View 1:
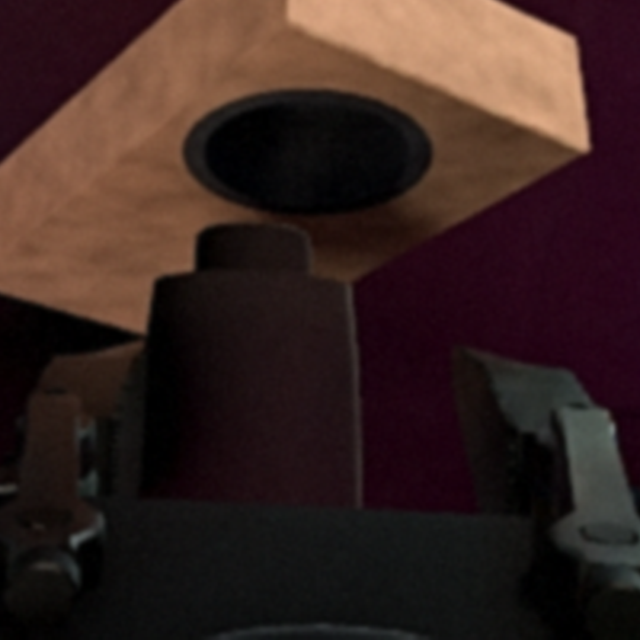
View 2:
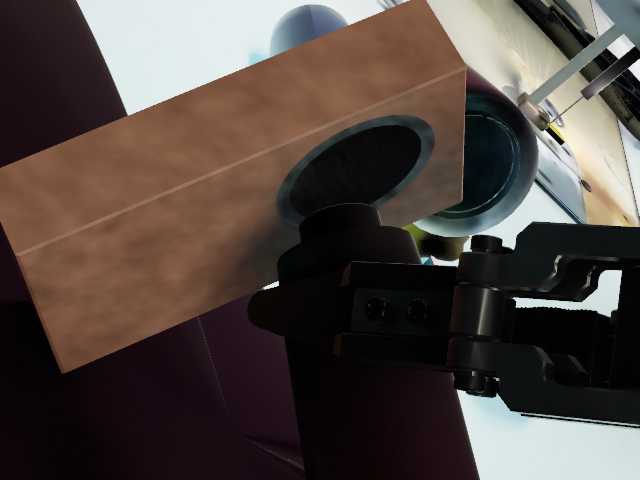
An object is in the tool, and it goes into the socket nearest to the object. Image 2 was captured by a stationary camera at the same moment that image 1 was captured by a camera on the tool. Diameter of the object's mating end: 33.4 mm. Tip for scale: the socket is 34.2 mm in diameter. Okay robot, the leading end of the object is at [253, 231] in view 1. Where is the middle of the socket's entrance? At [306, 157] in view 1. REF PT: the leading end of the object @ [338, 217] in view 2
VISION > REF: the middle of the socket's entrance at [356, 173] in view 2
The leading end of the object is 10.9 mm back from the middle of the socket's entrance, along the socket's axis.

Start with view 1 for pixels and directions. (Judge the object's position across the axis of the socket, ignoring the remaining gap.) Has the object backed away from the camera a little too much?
Yes
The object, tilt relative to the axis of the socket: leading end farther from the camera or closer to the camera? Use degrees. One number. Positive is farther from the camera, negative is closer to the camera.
-17
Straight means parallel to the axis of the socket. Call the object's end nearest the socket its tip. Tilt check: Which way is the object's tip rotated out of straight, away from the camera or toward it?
The tip is rotated 17° toward the camera.
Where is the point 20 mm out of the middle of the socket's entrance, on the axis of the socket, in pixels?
[306, 266]
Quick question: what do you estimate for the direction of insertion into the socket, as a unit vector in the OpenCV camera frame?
[0.04, -0.83, 0.56]
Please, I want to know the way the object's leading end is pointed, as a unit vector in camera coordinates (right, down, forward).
[0.03, -0.96, 0.29]
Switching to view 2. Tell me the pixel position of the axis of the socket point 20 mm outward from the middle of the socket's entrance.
[393, 239]
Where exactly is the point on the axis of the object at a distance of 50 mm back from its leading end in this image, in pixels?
[380, 424]
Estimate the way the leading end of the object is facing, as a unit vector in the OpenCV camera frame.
[-0.19, -0.92, 0.33]
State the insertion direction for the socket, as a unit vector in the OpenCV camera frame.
[-0.42, -0.78, 0.46]
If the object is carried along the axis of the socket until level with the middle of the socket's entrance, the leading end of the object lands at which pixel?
[318, 180]
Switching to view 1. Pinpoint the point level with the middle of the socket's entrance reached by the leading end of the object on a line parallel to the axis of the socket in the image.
[255, 173]
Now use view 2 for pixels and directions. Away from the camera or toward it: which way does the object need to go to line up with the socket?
away
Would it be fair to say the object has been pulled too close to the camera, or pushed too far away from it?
pulled
